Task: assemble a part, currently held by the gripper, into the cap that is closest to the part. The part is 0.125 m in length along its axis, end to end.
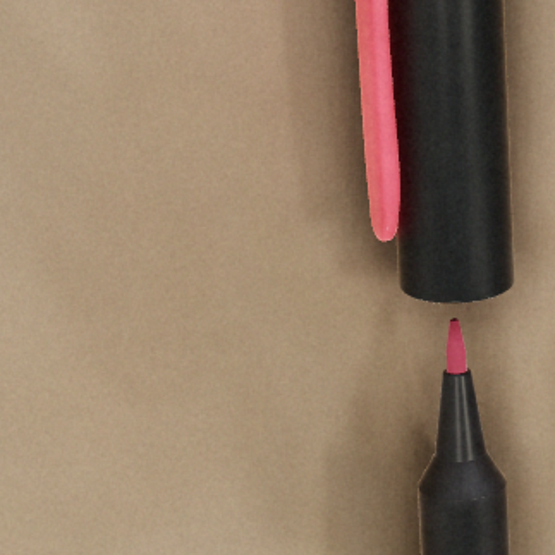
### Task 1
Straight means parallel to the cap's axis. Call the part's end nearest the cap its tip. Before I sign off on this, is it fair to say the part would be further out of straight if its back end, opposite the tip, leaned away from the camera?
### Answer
No
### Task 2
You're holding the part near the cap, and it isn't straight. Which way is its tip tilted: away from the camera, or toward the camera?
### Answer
away
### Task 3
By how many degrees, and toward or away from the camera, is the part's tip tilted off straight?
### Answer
6 degrees, away from the camera.
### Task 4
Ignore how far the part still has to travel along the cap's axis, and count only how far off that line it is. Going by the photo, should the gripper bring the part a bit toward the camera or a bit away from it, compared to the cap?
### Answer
A bit away from the camera, 3 mm.
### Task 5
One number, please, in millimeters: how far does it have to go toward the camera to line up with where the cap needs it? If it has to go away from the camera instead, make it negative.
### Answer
-3 mm
